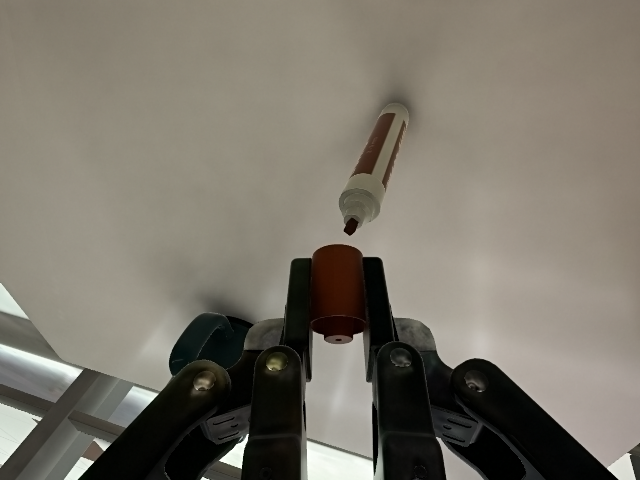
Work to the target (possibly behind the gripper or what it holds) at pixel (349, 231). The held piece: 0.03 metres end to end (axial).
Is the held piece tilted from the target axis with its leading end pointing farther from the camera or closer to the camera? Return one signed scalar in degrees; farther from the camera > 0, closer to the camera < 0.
-13

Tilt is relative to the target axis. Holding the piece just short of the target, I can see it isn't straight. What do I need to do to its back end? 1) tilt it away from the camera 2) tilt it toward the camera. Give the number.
2

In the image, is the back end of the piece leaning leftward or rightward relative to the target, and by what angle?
Rightward, 19°

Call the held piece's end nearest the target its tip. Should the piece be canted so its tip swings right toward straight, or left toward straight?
Right

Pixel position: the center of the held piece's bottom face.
(337, 257)

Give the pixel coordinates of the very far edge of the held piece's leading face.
(331, 268)

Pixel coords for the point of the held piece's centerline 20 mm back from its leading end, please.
(338, 309)

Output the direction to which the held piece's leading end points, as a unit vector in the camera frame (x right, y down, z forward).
[0.01, -0.84, 0.54]

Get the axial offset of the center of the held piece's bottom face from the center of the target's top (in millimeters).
15.1

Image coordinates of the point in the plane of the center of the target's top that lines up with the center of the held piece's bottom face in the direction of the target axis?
(348, 231)

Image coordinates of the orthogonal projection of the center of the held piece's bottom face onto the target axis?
(338, 257)
